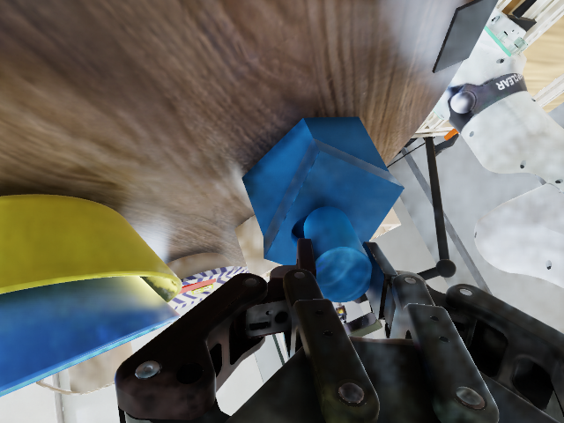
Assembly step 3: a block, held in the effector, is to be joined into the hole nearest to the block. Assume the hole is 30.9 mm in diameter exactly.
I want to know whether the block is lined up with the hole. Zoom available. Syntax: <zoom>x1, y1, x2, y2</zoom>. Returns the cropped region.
<zoom>210, 150, 400, 340</zoom>
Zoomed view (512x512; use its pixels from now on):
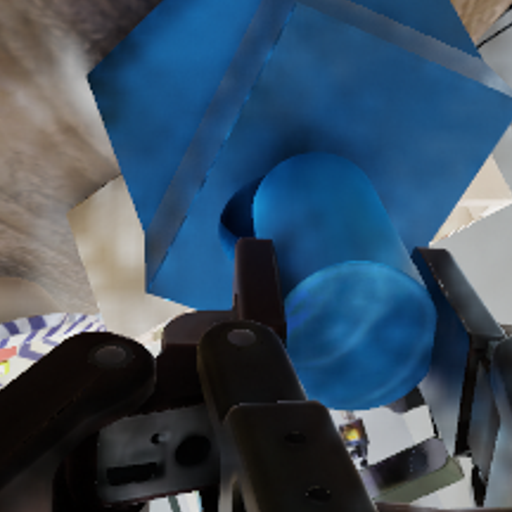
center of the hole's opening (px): (281, 227)
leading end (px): (314, 210)
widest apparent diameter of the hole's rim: 125 px
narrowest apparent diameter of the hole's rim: 105 px
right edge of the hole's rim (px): (341, 209)
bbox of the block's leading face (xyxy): [252, 151, 376, 266]
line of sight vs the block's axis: 23°
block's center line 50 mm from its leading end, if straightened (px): (362, 345)
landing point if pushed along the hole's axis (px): (310, 198)
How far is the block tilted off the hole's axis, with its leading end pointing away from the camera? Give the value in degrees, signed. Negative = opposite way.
+9
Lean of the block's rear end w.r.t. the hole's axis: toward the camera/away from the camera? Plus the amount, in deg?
toward, 9°
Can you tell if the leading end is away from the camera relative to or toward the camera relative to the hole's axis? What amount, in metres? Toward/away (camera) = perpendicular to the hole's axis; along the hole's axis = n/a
toward, 0.0056 m
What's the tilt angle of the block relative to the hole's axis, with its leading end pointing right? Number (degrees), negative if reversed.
+1
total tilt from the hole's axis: 9°
